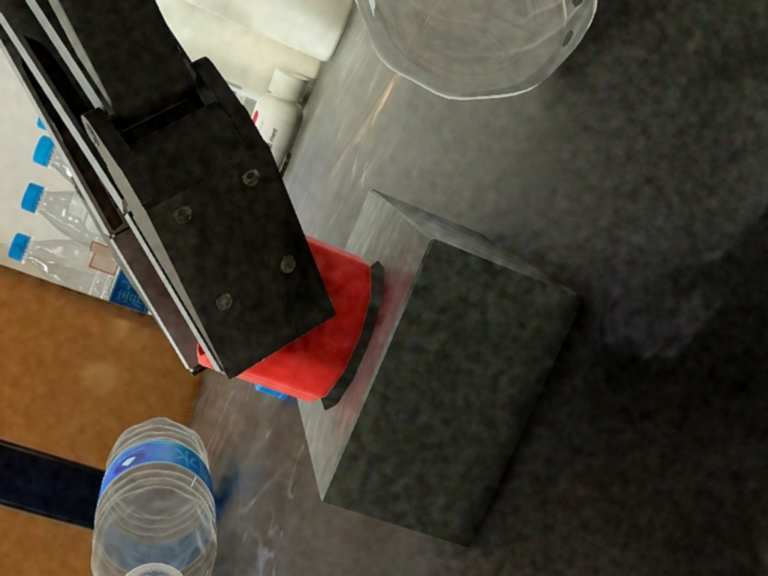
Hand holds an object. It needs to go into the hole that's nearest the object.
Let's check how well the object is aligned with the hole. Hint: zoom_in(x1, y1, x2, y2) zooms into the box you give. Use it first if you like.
zoom_in(210, 210, 450, 450)
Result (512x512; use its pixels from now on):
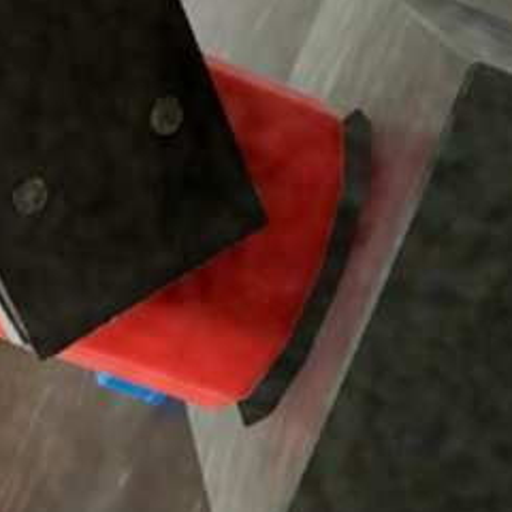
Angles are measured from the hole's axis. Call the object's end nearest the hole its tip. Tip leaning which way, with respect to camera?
Away from the camera.
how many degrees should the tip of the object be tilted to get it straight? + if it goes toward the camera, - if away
+4°
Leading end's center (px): x=276, y=256
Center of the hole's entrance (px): x=302, y=266
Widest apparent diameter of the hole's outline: 337 px
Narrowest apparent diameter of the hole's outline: 76 px
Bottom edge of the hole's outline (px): x=243, y=425
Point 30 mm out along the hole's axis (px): x=44, y=172
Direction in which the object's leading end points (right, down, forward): [0.89, 0.34, 0.31]
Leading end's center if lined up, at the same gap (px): x=276, y=256
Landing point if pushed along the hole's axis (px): x=301, y=266
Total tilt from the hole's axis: 4°
